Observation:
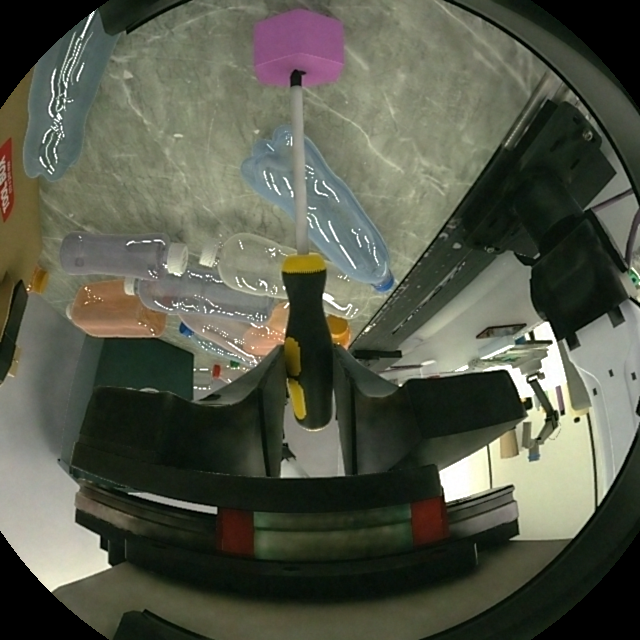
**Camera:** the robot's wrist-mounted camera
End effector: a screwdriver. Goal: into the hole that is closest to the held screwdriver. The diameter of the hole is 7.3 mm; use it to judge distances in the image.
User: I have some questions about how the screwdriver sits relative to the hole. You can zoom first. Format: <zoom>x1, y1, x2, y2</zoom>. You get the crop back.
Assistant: <zoom>260, 20, 360, 120</zoom>
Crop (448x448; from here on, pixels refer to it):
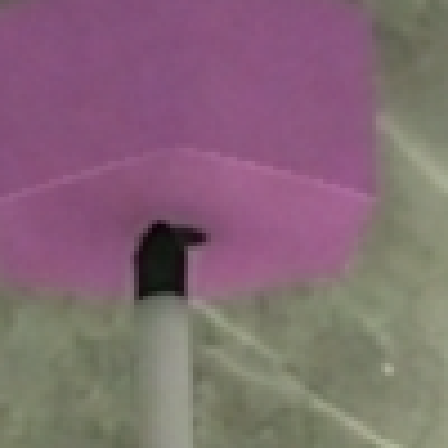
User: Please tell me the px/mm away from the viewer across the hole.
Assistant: 3.0
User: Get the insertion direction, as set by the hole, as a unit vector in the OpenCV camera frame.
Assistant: [-0.02, -0.87, -0.50]
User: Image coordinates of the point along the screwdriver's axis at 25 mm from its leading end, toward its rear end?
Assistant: (164, 402)
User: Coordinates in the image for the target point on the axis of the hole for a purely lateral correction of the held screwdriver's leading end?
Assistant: (173, 243)
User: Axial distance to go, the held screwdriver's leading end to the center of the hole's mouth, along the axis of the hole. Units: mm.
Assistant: 0.6 mm
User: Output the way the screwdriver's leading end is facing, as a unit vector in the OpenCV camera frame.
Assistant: [-0.04, -0.93, -0.37]
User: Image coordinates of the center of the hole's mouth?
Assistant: (173, 238)
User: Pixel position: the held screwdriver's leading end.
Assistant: (159, 224)
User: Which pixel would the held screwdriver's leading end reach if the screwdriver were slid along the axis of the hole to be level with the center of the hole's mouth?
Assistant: (159, 219)
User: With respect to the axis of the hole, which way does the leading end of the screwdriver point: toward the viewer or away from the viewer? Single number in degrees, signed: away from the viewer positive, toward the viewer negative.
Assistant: 8
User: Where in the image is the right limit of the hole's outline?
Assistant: (205, 238)
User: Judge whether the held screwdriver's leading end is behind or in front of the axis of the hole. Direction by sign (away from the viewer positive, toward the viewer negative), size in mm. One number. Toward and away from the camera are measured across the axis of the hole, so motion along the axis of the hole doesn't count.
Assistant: -6.2
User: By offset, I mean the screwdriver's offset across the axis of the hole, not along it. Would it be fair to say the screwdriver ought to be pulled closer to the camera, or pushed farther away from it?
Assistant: pushed
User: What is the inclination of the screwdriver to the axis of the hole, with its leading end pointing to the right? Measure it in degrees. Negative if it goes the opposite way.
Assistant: 0
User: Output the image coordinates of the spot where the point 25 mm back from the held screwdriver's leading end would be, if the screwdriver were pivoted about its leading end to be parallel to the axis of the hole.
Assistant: (162, 413)
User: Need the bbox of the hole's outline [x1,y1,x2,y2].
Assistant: [142, 227, 205, 249]
